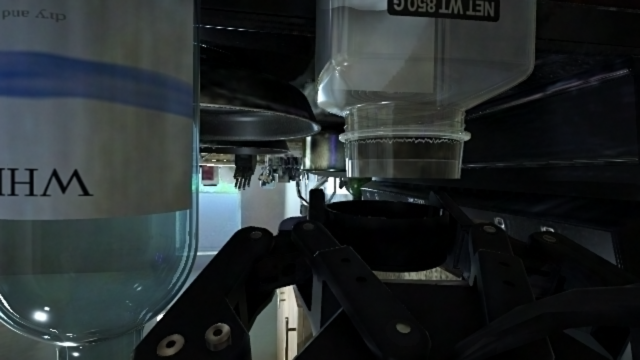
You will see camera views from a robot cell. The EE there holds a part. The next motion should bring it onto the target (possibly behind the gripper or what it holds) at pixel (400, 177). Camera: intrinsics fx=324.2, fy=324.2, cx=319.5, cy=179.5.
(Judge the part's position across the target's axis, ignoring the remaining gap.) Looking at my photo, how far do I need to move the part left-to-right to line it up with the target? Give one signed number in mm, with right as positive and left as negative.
+7.2 mm
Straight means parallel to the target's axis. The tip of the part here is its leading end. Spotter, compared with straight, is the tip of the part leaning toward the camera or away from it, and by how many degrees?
Toward the camera, 2.5°
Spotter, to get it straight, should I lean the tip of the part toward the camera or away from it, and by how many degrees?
Away from the camera, 2.5°
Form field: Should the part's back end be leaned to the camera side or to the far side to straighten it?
The back end should be leaned 2.5° to the camera side.
